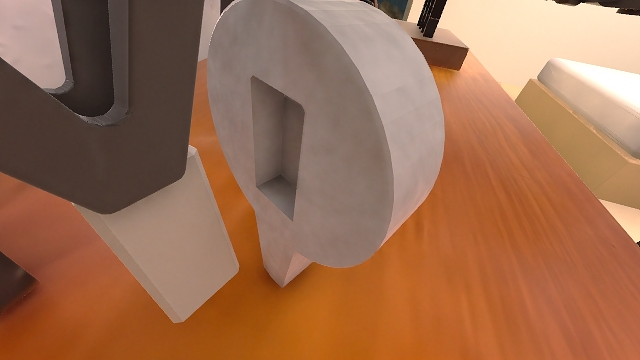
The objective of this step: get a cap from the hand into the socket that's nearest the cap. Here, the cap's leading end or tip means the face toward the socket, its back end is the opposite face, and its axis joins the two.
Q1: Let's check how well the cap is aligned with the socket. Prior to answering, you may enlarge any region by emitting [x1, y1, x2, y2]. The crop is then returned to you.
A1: [80, 0, 400, 320]
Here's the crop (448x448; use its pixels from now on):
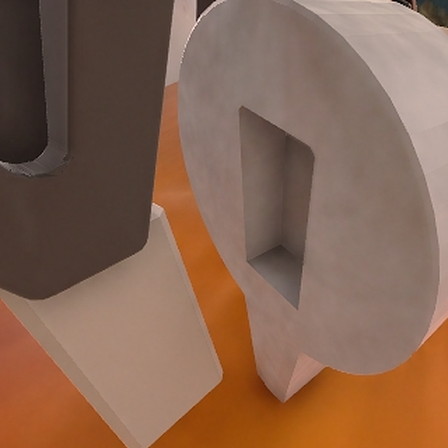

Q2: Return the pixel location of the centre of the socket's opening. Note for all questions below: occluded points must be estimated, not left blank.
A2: [272, 220]

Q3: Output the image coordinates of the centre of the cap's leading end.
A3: [171, 284]

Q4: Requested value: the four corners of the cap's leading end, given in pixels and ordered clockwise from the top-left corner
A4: [99, 170], [166, 203], [227, 374], [173, 331]

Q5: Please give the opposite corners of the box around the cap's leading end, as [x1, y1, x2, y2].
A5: [99, 170, 227, 374]

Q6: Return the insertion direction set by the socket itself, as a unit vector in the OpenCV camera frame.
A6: [0.69, -0.41, 0.59]

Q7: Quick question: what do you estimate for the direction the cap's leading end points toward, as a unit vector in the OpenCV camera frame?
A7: [0.59, -0.49, 0.64]

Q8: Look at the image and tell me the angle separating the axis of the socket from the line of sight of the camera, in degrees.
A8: 61°

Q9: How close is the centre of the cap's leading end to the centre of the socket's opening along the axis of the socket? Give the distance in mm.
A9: 25 mm

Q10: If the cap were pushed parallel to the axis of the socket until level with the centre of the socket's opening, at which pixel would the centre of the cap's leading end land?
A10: [270, 237]

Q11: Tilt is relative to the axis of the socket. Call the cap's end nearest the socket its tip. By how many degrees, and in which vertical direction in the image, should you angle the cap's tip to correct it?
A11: 6° down

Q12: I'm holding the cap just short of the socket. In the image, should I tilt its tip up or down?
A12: Down

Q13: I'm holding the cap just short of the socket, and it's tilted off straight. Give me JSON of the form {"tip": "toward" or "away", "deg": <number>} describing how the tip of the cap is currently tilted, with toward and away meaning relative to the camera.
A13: {"tip": "away", "deg": 5}

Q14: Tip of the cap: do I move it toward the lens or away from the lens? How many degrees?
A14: Toward the lens, 5°

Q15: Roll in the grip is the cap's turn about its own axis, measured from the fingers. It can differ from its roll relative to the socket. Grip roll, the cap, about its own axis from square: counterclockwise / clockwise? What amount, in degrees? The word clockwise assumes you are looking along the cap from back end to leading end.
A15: 0°

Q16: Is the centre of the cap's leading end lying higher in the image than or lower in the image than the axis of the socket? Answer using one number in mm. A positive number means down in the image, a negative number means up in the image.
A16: 4

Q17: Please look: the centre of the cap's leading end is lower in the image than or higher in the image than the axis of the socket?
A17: Lower

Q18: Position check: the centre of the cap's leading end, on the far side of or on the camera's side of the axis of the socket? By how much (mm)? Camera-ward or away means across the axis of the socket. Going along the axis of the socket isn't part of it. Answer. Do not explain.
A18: Far side, 5 mm

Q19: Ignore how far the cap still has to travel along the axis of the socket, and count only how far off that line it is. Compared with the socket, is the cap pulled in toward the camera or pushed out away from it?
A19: Pushed out

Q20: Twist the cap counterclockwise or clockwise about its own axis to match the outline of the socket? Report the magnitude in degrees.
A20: Clockwise, 10°
